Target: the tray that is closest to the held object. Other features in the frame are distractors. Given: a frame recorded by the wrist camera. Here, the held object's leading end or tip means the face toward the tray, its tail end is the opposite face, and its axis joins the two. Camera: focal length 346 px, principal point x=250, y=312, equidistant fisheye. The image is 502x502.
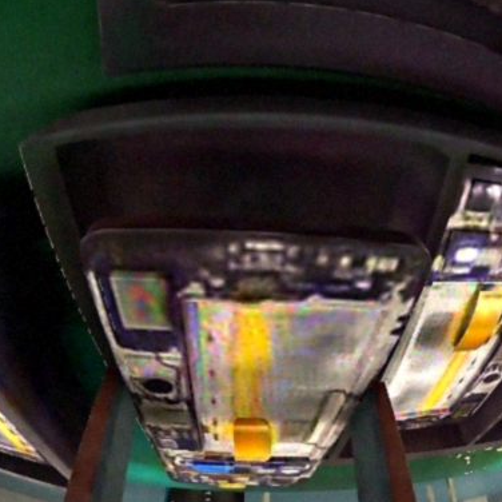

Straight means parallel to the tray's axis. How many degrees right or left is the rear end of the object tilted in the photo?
2° right.

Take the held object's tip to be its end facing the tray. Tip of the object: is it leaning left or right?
Left.

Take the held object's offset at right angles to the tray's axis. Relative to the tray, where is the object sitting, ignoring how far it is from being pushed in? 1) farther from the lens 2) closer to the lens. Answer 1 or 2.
1

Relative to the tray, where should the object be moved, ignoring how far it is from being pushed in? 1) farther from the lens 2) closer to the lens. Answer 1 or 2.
2

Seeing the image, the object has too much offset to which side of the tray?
The left

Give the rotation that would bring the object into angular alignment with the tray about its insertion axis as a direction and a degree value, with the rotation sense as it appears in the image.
anticlockwise 3 deg

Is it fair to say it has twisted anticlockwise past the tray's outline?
No
